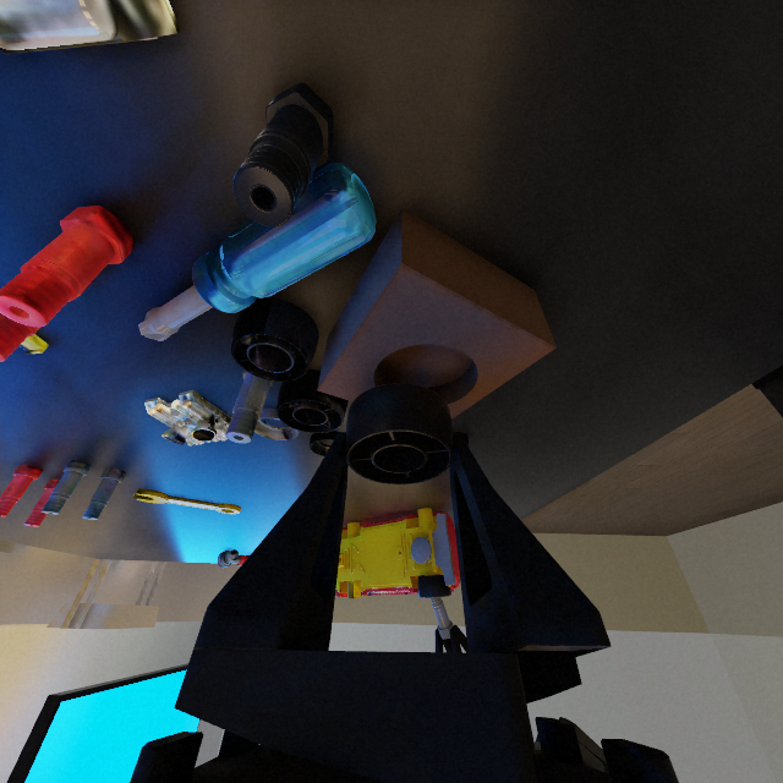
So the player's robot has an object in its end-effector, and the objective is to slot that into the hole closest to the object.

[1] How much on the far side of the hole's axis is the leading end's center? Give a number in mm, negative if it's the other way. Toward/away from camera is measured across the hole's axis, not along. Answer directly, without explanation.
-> 6.1

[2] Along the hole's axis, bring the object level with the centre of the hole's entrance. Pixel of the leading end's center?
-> (399,388)

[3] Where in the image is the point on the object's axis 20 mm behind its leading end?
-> (399,454)

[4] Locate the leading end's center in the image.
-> (398,417)

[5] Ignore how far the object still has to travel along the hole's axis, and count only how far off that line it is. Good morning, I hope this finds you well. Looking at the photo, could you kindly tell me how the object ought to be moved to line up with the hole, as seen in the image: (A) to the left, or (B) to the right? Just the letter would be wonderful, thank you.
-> B

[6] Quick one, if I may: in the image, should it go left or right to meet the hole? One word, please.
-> right

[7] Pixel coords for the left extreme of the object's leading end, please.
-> (348,418)

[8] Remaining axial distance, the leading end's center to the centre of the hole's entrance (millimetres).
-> 16.4 mm

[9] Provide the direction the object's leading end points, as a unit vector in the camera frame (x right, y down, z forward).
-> [0.01, -0.74, 0.68]

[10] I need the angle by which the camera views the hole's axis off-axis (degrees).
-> 52.5°

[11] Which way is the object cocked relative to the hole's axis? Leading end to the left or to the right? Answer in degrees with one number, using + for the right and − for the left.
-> -1.3

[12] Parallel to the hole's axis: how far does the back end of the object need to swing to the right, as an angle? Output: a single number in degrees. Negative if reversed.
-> -1.3

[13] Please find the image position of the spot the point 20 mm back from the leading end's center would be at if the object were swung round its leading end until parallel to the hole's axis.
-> (398,457)

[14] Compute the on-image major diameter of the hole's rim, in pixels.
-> 104 px

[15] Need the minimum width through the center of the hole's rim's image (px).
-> 64 px

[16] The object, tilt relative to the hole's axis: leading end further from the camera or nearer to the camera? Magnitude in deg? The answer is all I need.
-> Further, 6.9°

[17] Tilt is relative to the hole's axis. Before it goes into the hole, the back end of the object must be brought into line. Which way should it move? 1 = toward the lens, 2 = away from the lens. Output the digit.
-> 2
